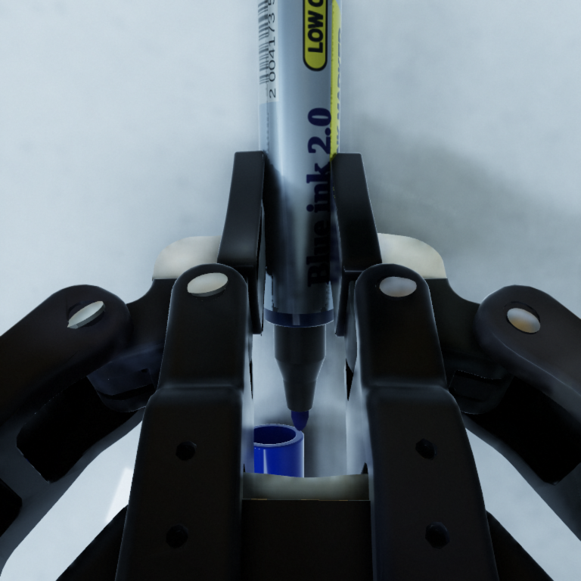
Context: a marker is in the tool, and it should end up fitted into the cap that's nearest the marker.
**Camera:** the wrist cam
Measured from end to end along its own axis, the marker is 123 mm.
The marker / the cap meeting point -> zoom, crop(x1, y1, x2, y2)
crop(200, 320, 380, 500)
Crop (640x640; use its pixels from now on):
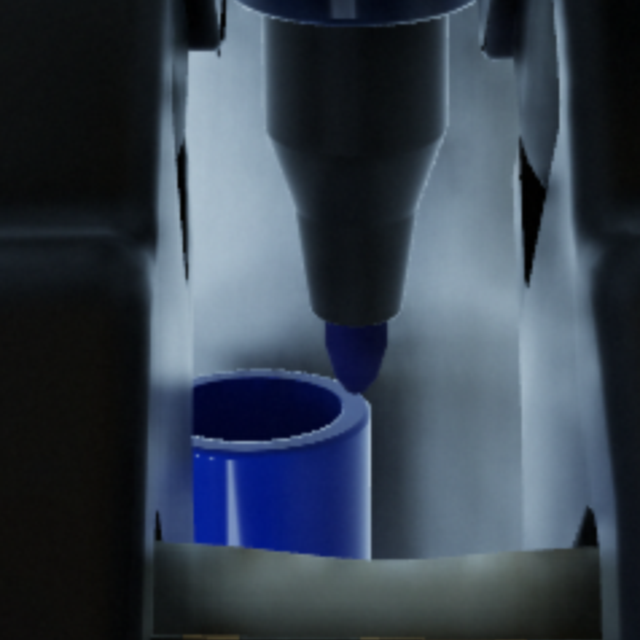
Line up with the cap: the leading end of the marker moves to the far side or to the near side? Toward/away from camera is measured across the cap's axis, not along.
far side
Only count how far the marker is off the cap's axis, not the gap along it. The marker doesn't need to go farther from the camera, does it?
Yes, it does.
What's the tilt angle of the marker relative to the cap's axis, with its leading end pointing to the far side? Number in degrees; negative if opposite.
9.6
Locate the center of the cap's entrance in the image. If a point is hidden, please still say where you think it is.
(252, 408)
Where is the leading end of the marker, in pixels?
(356, 392)
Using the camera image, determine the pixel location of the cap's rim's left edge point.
(162, 409)
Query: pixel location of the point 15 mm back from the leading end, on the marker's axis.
(355, 201)
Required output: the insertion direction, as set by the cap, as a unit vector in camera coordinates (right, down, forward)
[0.01, 1.00, 0.07]
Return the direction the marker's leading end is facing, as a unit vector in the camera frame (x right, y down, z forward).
[0.01, 0.97, 0.23]
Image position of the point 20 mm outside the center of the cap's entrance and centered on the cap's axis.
(248, 145)
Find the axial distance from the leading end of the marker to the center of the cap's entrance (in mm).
2 mm
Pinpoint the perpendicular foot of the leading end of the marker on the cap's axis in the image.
(252, 377)
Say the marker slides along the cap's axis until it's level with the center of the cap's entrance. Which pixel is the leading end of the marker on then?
(356, 423)
